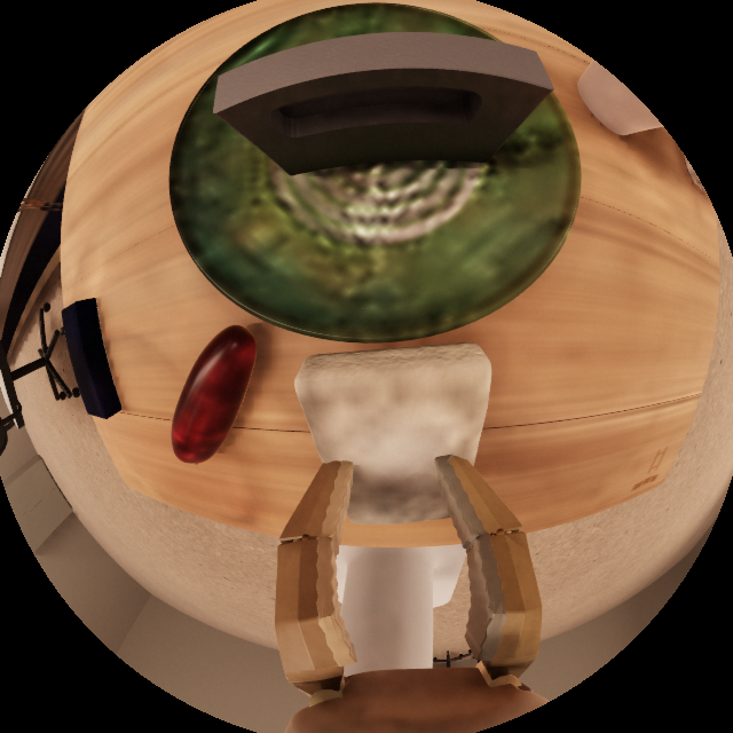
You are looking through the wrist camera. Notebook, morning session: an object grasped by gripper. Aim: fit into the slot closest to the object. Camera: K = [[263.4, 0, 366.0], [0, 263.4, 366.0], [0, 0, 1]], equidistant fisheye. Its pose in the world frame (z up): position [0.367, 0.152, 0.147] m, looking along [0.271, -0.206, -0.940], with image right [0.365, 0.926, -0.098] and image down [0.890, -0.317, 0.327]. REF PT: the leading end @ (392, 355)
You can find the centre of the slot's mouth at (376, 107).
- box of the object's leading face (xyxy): [297, 339, 486, 375]
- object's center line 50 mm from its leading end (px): (398, 451)
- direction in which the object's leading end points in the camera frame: [-0.12, -0.86, -0.50]
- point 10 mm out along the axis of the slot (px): (379, 128)
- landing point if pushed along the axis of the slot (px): (368, 111)
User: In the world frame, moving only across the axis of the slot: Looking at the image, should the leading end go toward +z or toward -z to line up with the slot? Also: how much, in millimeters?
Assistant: +z, 2.2 mm
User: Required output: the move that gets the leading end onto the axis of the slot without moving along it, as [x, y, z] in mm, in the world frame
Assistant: [0.8, 2.8, 2.2]
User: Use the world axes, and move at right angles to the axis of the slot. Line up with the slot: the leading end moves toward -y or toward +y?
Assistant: +y
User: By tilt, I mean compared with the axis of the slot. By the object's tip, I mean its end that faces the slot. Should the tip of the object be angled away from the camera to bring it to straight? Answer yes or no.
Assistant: yes
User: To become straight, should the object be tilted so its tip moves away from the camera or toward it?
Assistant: It should be tilted so its tip moves away from the camera.
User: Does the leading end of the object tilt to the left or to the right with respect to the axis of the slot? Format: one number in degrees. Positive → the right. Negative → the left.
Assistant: -0.8
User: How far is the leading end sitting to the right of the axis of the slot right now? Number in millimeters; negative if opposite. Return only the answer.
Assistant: -2.9
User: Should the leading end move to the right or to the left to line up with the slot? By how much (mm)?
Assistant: right, 2.9 mm
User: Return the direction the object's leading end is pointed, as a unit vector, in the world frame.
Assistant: [-0.94, 0.26, 0.20]
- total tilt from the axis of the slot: 11.4°
